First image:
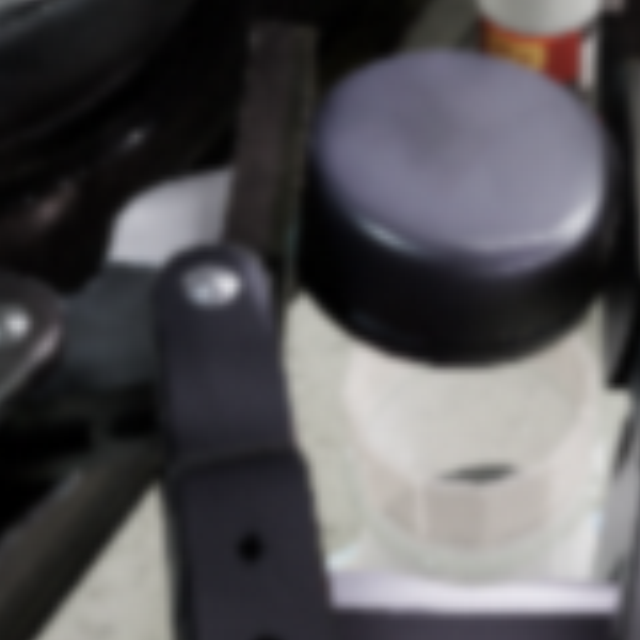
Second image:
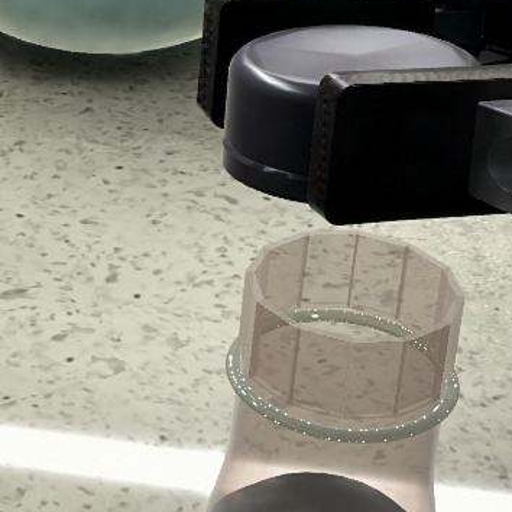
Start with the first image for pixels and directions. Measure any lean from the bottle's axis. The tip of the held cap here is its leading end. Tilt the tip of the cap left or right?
Right
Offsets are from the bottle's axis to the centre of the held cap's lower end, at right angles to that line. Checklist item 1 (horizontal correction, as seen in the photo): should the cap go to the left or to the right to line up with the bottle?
Right
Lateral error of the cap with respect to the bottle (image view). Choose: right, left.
Left
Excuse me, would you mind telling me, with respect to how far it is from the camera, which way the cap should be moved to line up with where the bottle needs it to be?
Nearer the camera
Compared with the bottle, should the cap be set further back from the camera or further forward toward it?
Further forward
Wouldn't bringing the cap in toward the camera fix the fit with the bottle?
Yes
